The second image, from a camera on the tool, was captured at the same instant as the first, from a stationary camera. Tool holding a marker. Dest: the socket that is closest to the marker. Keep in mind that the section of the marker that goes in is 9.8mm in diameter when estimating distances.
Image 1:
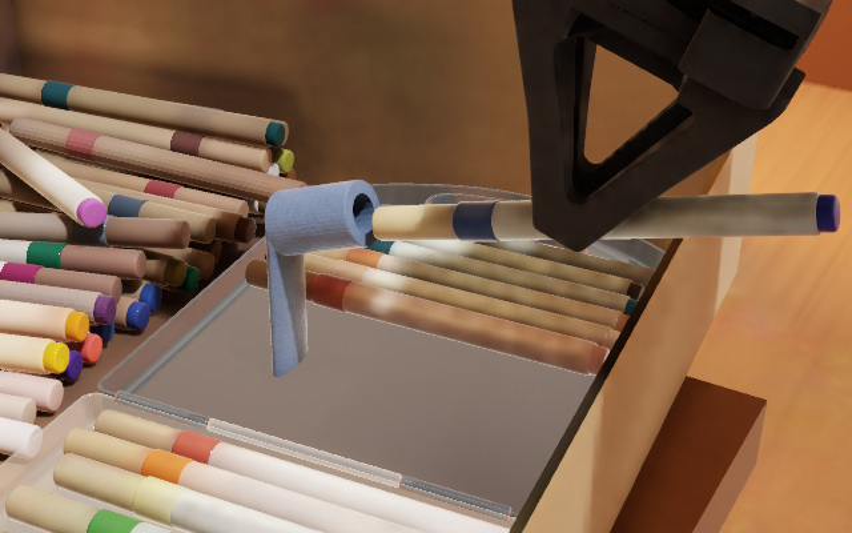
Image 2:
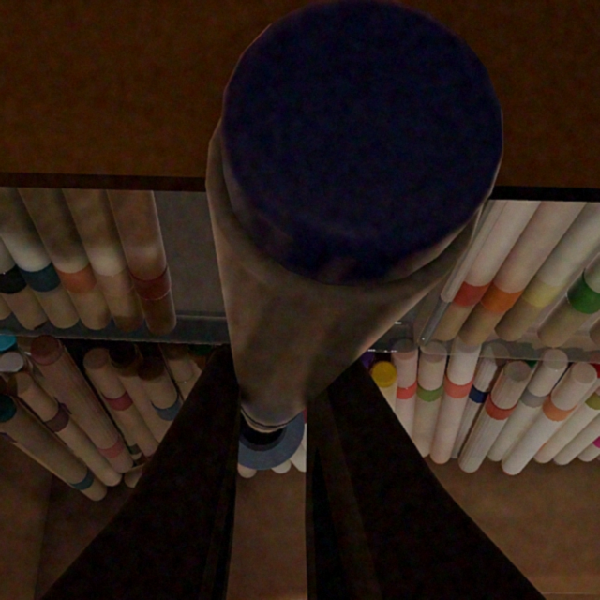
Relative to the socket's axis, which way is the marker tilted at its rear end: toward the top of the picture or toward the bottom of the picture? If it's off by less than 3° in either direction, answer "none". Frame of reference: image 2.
Up

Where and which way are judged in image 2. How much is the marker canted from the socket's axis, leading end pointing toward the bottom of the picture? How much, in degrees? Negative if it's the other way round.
5
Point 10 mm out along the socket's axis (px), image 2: [260, 426]
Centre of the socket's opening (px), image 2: [260, 424]
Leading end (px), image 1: [378, 223]
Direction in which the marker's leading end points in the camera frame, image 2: [-0.07, 0.23, 0.97]
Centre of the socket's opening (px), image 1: [363, 213]
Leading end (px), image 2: [266, 409]
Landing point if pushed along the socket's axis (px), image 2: [266, 409]
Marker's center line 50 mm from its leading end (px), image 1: [540, 220]

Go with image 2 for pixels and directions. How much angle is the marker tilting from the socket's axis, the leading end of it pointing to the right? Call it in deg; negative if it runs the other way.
-1

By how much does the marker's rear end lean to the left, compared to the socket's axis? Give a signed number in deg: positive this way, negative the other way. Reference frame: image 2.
-1
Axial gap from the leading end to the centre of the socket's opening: 4.4 mm
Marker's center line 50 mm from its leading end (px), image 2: [275, 384]

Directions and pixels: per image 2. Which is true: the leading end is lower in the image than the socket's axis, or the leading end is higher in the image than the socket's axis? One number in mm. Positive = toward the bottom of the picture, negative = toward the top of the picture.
-3.3

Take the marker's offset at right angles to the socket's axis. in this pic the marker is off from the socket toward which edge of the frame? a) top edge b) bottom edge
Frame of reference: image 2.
a

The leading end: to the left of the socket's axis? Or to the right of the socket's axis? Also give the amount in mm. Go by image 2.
Right, 1.1 mm

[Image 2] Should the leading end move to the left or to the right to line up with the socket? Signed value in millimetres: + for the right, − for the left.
-1.1
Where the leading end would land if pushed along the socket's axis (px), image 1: [365, 225]
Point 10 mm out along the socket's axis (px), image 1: [393, 209]
